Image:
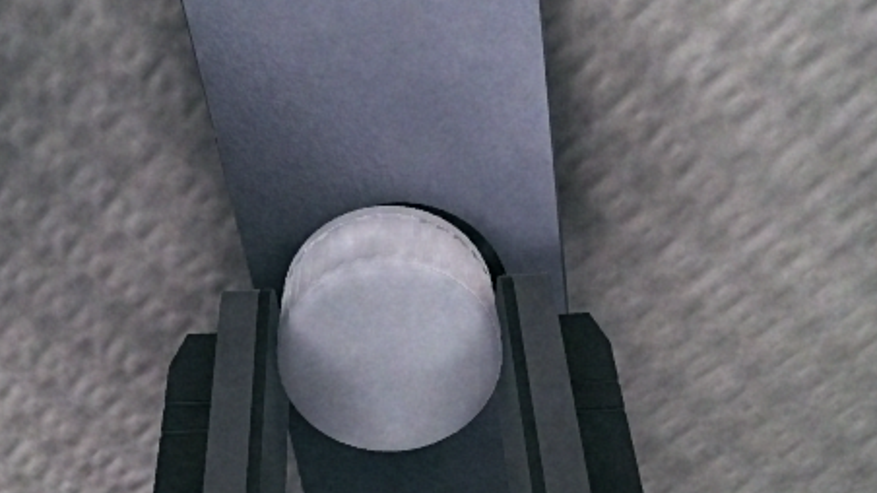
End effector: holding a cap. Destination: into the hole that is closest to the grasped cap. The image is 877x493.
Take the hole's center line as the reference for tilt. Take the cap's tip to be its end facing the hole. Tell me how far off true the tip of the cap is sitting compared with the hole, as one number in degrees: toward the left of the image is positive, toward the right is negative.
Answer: 5°
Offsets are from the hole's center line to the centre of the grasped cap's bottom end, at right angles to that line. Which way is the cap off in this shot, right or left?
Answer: It's off to the left.
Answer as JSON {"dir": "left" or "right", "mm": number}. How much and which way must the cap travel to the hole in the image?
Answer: {"dir": "right", "mm": 2.3}
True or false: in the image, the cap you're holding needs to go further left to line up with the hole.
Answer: False
